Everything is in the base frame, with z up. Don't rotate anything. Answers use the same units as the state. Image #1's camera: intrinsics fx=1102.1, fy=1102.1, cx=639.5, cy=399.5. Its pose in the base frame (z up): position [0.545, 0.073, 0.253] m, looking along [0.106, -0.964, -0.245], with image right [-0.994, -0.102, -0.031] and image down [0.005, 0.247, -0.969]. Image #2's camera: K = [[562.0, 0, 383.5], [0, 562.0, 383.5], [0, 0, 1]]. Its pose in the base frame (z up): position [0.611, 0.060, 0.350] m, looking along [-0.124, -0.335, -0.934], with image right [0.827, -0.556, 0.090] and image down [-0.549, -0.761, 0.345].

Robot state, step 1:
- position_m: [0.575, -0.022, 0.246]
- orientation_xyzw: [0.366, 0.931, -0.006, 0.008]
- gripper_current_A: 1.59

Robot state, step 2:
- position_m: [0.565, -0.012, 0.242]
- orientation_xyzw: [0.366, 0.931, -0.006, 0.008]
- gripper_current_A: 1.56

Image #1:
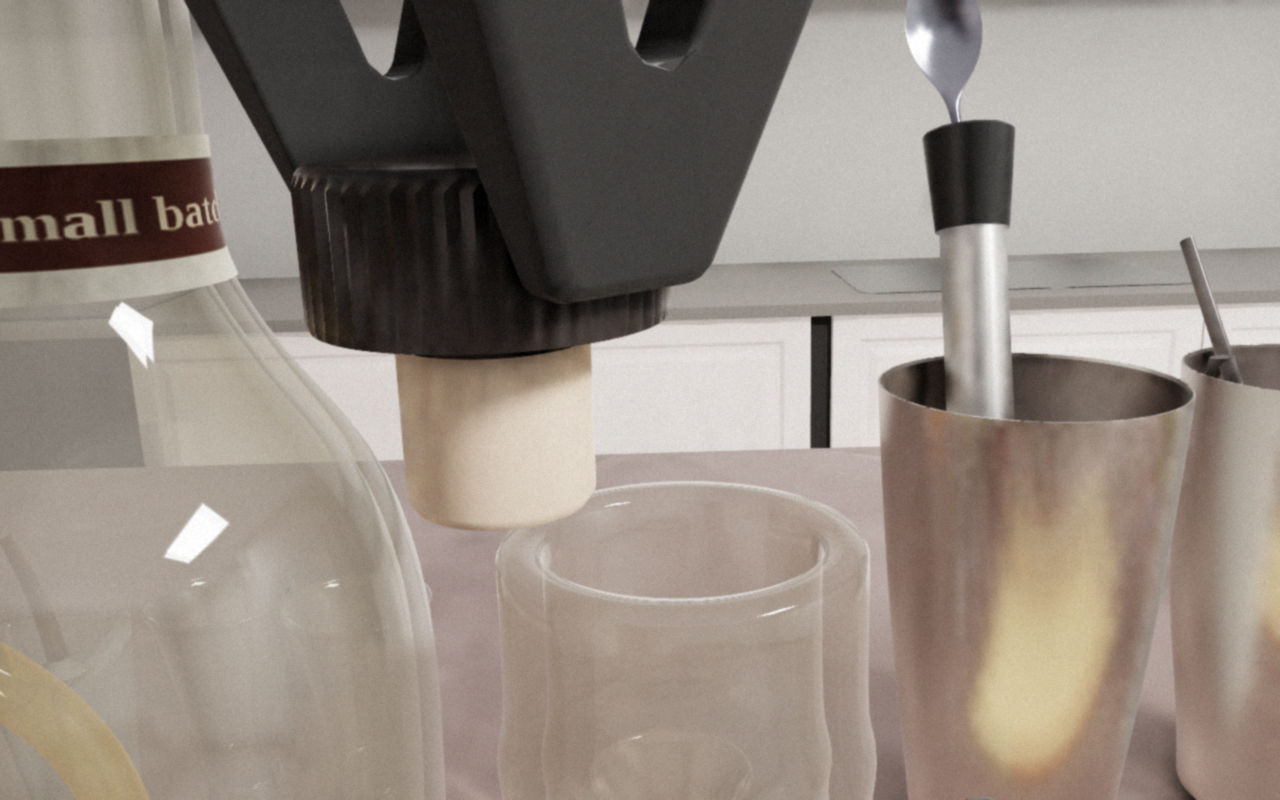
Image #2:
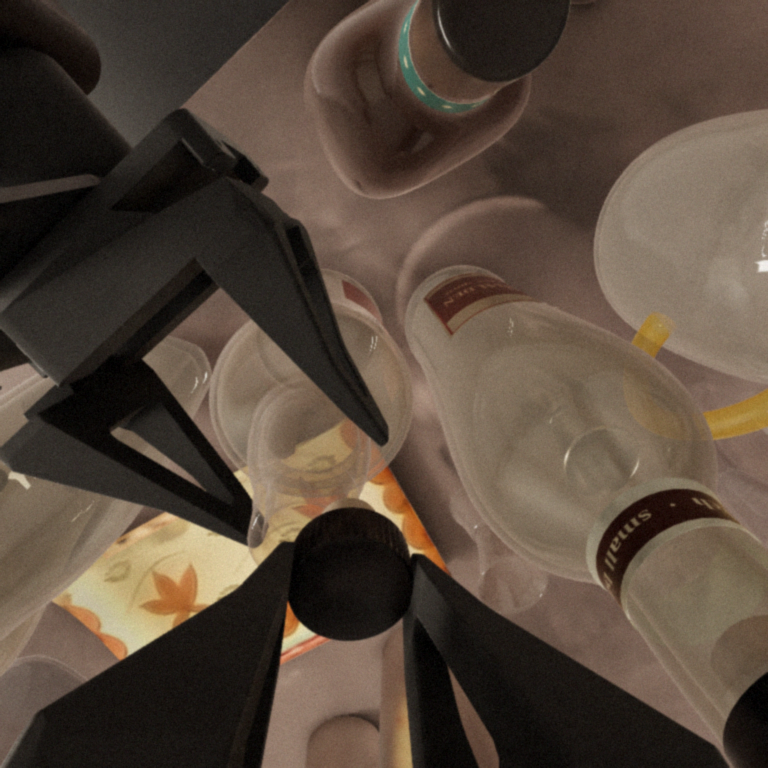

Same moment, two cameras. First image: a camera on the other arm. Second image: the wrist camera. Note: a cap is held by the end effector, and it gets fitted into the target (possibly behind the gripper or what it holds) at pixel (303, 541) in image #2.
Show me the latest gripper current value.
1.56 A
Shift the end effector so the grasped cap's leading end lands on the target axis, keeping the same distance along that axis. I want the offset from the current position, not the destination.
[-0.015, 0.000, 0.000]
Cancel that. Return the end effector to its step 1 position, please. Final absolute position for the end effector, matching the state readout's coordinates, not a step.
[0.575, -0.022, 0.246]
